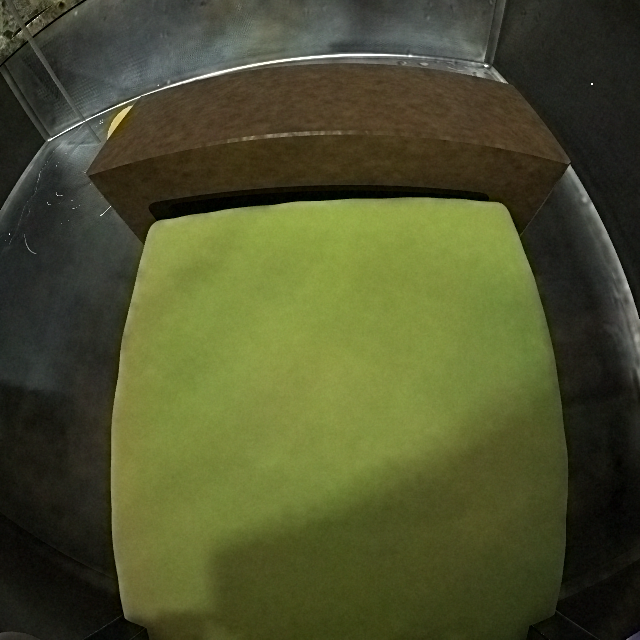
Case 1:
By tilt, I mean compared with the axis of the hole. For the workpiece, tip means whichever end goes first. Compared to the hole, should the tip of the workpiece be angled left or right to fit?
Right.
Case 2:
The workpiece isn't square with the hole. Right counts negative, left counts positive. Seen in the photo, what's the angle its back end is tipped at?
-2°
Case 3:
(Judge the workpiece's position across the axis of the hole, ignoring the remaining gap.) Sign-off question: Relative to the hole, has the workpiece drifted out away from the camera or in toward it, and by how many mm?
In toward the camera, 9.7 mm
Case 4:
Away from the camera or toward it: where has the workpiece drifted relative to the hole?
Toward it
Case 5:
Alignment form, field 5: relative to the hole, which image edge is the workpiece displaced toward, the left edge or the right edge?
Right edge
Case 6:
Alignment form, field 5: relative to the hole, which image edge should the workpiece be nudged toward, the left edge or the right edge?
Left edge
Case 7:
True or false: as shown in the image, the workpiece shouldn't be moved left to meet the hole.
False
